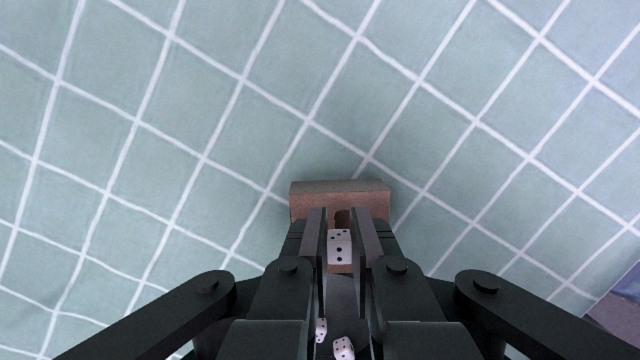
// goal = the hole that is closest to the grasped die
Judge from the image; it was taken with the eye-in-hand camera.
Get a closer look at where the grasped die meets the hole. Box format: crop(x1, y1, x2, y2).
crop(280, 160, 400, 280)
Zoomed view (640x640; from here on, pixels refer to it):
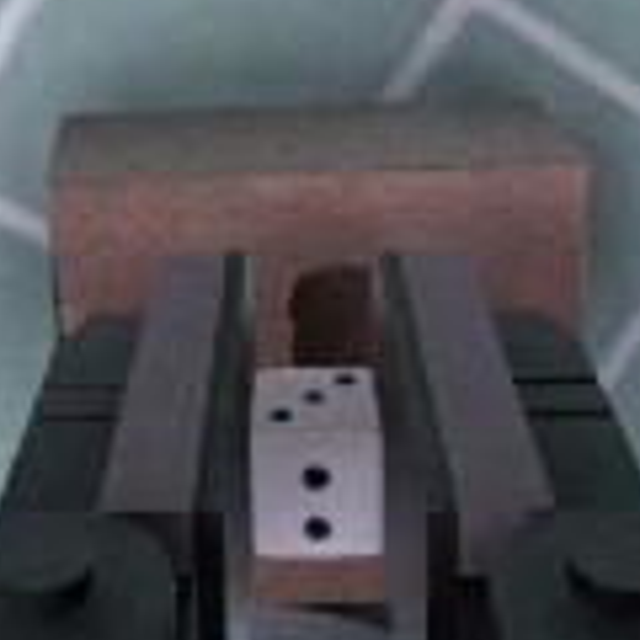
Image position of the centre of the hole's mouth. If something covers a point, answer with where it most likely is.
(380, 347)
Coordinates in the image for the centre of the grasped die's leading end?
(314, 421)
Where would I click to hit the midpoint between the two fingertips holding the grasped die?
(315, 404)
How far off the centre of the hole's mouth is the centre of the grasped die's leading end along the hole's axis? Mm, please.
19 mm
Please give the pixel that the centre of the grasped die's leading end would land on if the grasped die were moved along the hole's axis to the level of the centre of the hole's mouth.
(295, 318)
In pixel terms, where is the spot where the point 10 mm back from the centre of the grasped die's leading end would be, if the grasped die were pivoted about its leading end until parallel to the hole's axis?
(327, 489)
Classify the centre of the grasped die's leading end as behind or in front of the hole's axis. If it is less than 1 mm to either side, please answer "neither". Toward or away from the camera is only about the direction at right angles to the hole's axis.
in front
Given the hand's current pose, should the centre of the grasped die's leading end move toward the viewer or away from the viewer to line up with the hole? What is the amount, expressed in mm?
5 mm away
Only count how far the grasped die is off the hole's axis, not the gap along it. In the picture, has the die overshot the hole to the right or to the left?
It has overshot to the left.
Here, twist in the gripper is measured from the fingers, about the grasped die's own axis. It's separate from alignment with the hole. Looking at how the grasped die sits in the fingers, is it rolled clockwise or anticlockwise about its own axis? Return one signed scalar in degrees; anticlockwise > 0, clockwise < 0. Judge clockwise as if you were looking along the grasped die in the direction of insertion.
1
